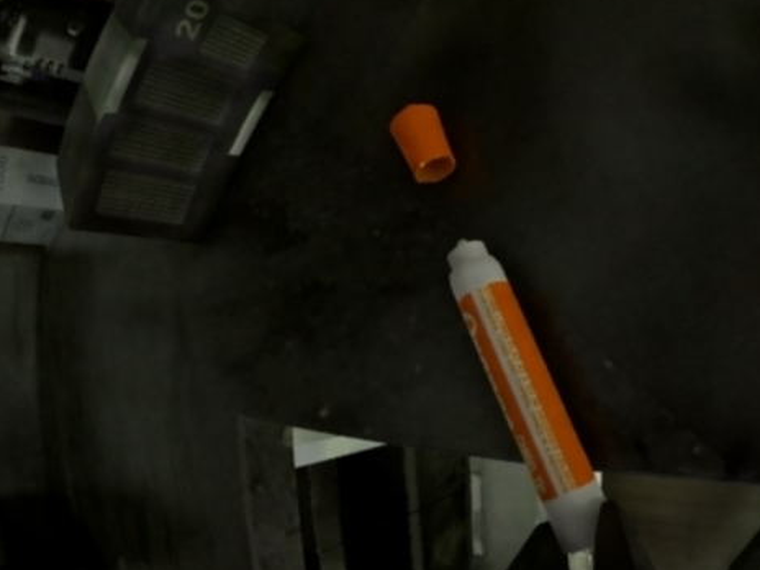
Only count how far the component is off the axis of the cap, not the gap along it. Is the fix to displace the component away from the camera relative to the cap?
Yes

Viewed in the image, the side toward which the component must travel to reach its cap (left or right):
Right

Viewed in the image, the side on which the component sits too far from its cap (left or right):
Left

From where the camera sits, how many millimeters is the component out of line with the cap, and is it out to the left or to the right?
2 mm, to the left
